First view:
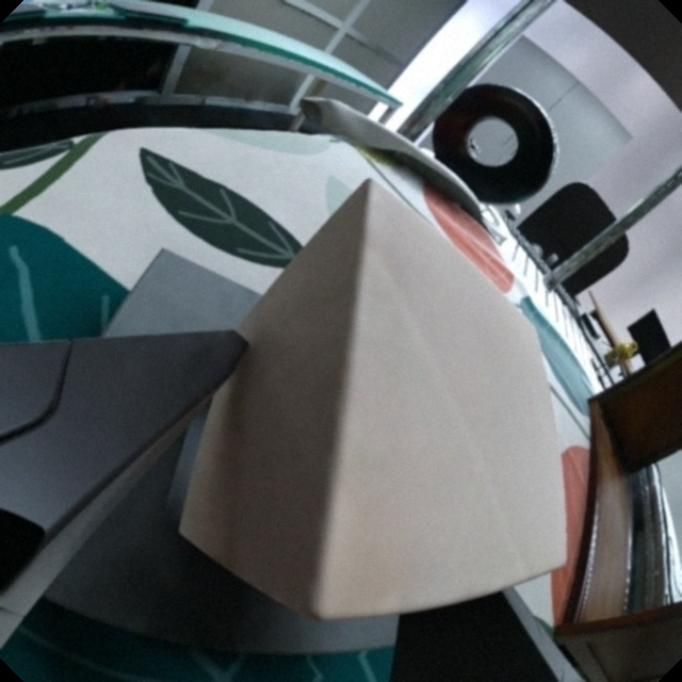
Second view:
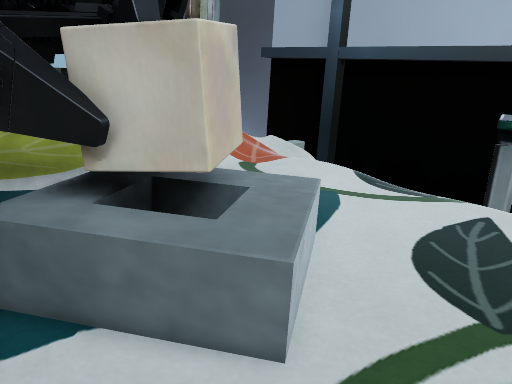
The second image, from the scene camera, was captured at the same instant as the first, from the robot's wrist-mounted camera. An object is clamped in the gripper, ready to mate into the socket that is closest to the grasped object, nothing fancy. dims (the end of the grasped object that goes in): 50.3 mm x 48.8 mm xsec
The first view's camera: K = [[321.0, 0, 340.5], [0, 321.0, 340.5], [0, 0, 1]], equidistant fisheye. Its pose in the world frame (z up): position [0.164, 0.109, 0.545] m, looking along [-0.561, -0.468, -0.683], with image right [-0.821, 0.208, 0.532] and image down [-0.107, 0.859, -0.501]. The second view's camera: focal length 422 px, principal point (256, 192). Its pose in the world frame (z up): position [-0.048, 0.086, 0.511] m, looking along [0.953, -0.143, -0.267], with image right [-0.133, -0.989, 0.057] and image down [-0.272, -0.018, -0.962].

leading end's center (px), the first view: (302, 455)
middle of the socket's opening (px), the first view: (272, 456)
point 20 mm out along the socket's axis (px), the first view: (303, 439)
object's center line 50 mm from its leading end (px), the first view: (496, 397)
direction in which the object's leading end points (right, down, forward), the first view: [-0.59, 0.40, 0.71]
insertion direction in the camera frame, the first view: [-0.53, 0.50, 0.68]
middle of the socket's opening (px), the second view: (178, 194)
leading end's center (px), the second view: (171, 156)
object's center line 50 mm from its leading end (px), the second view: (157, 27)
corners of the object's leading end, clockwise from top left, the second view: (84, 171), (141, 143), (242, 143), (212, 173)
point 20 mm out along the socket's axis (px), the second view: (179, 148)
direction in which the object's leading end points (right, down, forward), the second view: [0.05, 0.95, 0.32]
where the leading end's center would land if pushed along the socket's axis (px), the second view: (171, 194)
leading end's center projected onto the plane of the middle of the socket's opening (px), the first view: (276, 467)
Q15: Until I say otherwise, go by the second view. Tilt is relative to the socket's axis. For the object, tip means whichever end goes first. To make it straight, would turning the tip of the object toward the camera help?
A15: Yes
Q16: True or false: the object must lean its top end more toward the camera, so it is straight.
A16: False
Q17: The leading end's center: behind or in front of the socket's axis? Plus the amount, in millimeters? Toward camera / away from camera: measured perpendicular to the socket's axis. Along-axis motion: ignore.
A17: in front, 0.5 mm
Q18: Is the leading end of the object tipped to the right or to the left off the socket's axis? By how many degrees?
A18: right, 6.4°
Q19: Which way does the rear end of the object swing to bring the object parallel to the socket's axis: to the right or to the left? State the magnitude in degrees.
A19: right, 6.4°
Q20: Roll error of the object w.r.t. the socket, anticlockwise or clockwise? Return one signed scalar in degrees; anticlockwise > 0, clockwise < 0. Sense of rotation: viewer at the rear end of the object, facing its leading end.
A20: +1.5
